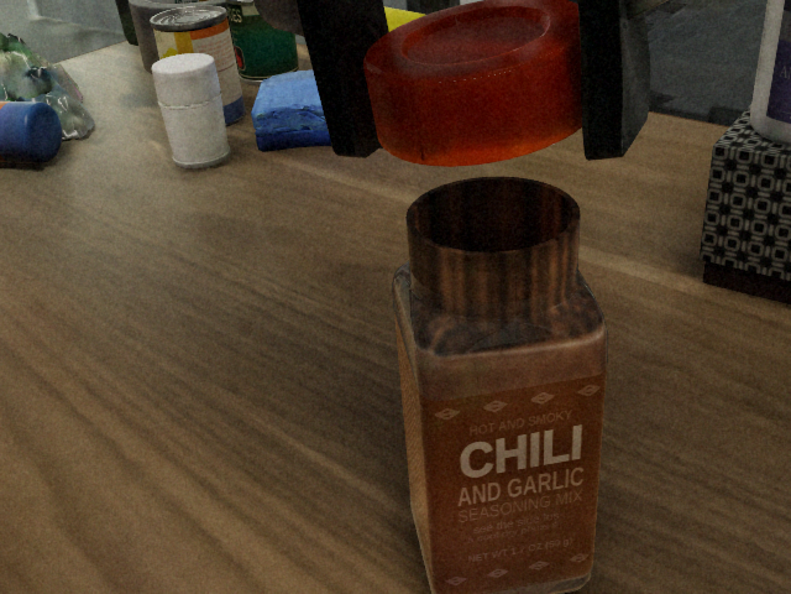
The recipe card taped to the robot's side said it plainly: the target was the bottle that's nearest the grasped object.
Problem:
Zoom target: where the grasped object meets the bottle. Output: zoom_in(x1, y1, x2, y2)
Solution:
zoom_in(250, 0, 640, 390)
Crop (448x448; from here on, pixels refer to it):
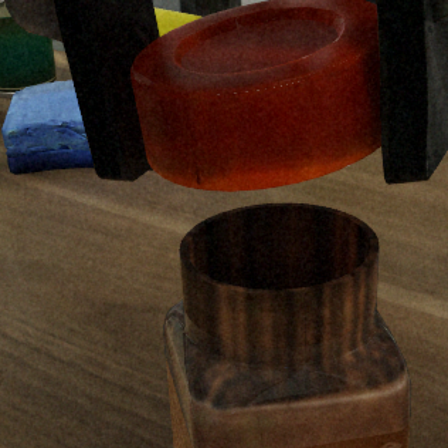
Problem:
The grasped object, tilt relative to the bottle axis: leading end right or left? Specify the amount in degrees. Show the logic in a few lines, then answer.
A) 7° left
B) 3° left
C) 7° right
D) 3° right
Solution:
Leading end at [272, 130]
10 mm back along its center line: [263, 75]
If it were straight, that would be at [270, 73]
The difference has a component of 7.6 px left
At about 6.0 px/mm, that's 7.6 / 6.0 = 1.3 mm
Its back end leans asin(1.3 / 10) = 7° that way, so its leading end points right
So: C
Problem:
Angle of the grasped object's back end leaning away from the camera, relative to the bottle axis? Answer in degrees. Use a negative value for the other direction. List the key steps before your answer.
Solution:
Leading end at [272, 130]
10 mm back along its center line: [263, 75]
If it were straight, that would be at [270, 73]
The difference has a component of 0.9 px closer to the camera
At about 1.87 px/mm, that's 0.9 / 1.87 = 0.5 mm
Its back end leans asin(0.5 / 10) = 3° that way, so its leading end points farther from the camera
So: -3
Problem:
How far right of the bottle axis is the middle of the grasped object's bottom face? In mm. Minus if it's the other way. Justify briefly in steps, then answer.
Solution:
Leading end at [272, 130], bottle at [278, 244]
Gap along the axis ≈ 22.8 mm
Pushed straight on, it lands at [274, 248]
Its miss has a component of 3.6 px left
Scale that way ≈ 5.4 px/mm
Offset = 3.6 / 5.4 = 0.7 mm
So: -0.7
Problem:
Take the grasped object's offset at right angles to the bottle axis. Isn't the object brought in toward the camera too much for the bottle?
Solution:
Yes
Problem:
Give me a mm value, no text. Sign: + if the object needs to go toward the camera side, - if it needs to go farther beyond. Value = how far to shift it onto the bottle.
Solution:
-1.6
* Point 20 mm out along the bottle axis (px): [276, 142]
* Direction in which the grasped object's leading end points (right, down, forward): [0.21, 0.81, 0.55]
